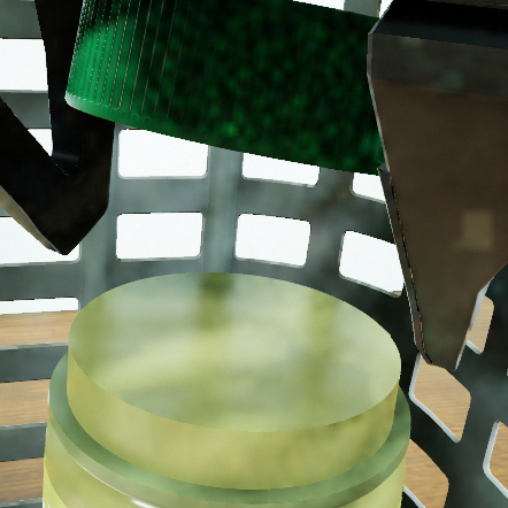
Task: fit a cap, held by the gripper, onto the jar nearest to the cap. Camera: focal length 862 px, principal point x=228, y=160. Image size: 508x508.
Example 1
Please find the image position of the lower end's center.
x=269, y=136
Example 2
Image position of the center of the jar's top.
x=235, y=335
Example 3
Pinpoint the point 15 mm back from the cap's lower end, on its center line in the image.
x=287, y=46
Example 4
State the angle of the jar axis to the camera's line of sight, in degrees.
63
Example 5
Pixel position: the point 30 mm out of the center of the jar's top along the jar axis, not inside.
x=248, y=177
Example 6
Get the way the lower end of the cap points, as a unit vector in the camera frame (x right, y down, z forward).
[-0.18, 0.98, 0.12]
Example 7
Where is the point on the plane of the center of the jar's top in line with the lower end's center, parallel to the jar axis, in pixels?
x=251, y=348
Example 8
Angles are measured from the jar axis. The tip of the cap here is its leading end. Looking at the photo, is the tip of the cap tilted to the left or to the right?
To the left.
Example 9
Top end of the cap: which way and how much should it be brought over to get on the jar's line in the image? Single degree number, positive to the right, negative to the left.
-6°
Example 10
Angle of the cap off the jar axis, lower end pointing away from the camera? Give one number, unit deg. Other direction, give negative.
-9
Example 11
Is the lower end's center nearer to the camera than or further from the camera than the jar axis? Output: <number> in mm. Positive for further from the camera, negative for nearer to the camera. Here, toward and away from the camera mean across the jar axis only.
-4.0
